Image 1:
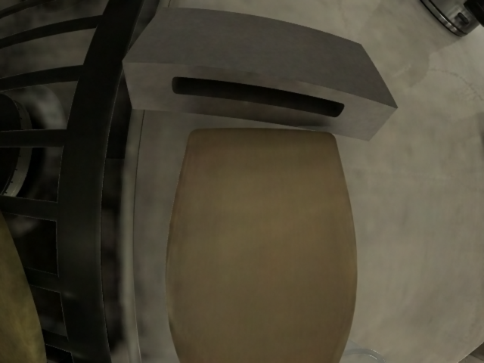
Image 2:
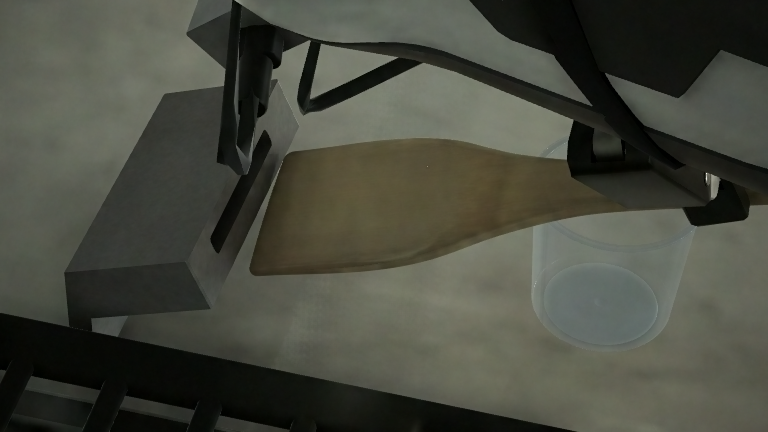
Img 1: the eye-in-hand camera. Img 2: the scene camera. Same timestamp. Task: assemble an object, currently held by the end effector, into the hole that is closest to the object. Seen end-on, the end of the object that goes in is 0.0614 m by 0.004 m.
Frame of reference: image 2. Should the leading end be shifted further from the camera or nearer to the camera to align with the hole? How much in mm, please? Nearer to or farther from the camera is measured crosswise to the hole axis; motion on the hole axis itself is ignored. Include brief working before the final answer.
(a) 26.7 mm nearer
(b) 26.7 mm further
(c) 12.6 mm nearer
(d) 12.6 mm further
Image 2: leading end at [265, 213], hole at [241, 190]
Image 1: leading end at [262, 129], hole at [262, 95]
Let g be the gap along the axis, d the offset away from image 2's camera, and s the offset downward in image 2
s ≈ 9.8 mm
In image 2 it looks 8.1 mm out along the axis: 0.87 g + 0.49 d = 8.1
In image 1 it looks -0.3 mm across the axis (right is positive): 0.6 d - 0.8 s = -0.3
Solving: g = 2.2 mm, d = 12.6 mm
Answer: c
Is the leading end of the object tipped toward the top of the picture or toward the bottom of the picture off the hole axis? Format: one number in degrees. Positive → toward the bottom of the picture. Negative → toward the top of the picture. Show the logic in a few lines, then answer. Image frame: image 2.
Leading end at [265, 213]
50 mm back along its center line: [383, 204]
If it were straight, that would be at [382, 201]
The difference has a component of 2.5 px toward the bottom of the picture
At about 2.68 px/mm, that's 2.5 / 2.68 = 0.9 mm
Its rear end leans asin(0.9 / 50) = 1° that way, so its leading end points toward the top of the picture
Answer: -1
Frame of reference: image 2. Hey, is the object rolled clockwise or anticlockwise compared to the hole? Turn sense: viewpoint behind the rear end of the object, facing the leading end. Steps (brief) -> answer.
Across its leading end, its midline runs from [247, 270] to [283, 158]
Matched to the hole, that would run from [242, 261] to [288, 167]
So it's rolled about 11° anticlockwise
Answer: Anticlockwise
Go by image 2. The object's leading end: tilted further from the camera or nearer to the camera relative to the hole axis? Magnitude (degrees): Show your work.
If it were straight, the object would be seen about 61° from end-on
It's seen about 61° from end-on
Its rear end leans 61 - 61 = 0°
Answer: 0 degrees
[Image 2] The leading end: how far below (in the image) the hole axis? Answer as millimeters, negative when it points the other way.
9.8
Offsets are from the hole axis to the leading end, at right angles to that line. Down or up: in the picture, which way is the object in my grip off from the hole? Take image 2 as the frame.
down
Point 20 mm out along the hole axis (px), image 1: [264, 137]
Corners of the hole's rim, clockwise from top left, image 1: [171, 76], [346, 104], [337, 118], [172, 93]
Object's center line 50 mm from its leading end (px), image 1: [263, 255]
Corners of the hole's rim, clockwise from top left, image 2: [264, 127], [272, 143], [217, 256], [209, 239]
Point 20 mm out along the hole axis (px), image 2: [288, 185]
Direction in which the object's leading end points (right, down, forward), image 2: [-0.90, 0.07, 0.43]
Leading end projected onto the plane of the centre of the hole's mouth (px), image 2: [260, 214]
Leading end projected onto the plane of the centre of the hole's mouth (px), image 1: [262, 124]
